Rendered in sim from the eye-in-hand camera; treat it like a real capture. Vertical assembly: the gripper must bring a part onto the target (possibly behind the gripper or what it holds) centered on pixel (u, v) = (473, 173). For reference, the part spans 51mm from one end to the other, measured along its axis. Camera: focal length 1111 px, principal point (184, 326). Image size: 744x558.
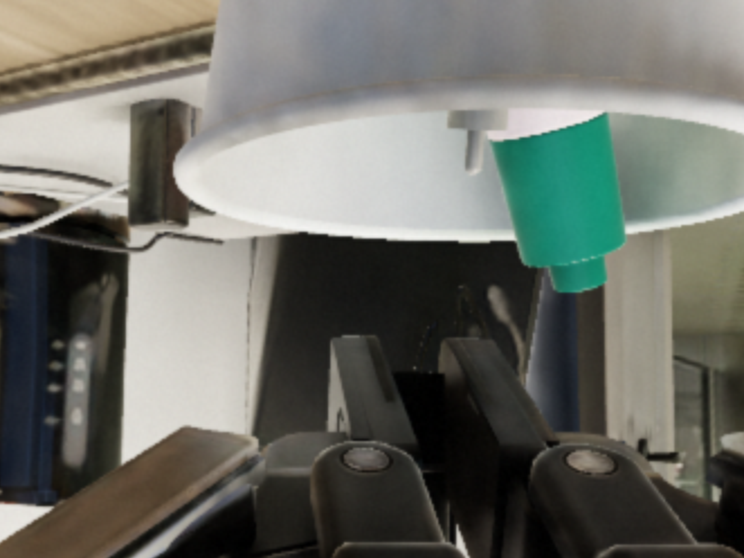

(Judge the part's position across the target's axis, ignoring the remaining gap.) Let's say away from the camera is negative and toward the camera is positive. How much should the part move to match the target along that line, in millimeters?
-3.1 mm

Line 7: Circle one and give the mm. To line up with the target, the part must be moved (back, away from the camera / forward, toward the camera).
Back, away from the camera, 3.1 mm

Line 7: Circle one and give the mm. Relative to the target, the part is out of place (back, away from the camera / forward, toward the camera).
Forward, toward the camera, 3.1 mm

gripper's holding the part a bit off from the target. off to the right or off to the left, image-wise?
to the left
